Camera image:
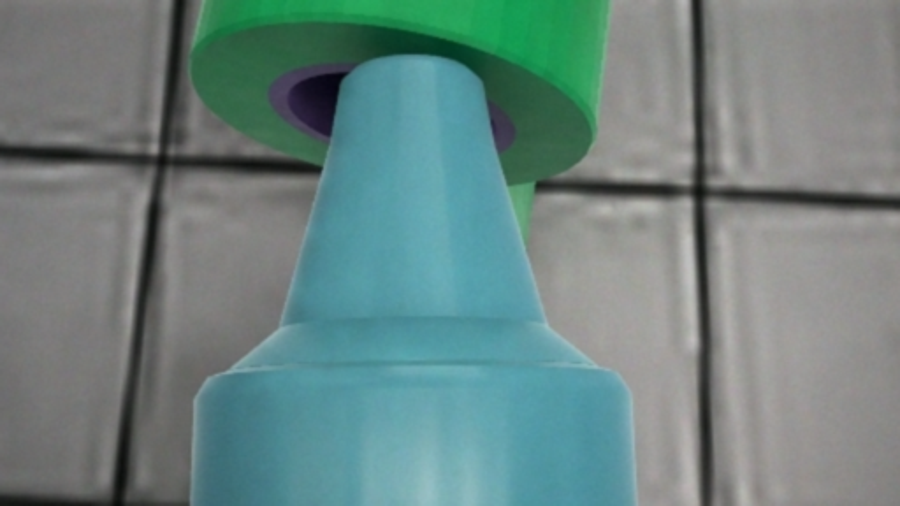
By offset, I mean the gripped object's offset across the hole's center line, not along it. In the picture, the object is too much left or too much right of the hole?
Too much right

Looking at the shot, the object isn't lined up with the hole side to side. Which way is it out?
Right

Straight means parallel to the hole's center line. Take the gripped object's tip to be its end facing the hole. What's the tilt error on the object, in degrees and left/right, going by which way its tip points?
10° left

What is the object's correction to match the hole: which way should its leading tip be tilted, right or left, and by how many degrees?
Right, 10 degrees

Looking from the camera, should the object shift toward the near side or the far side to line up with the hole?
Far side

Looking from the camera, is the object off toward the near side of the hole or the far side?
Near side

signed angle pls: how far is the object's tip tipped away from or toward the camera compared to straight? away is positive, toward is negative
-5°

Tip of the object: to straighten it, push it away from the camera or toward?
Away

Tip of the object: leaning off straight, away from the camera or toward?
Toward
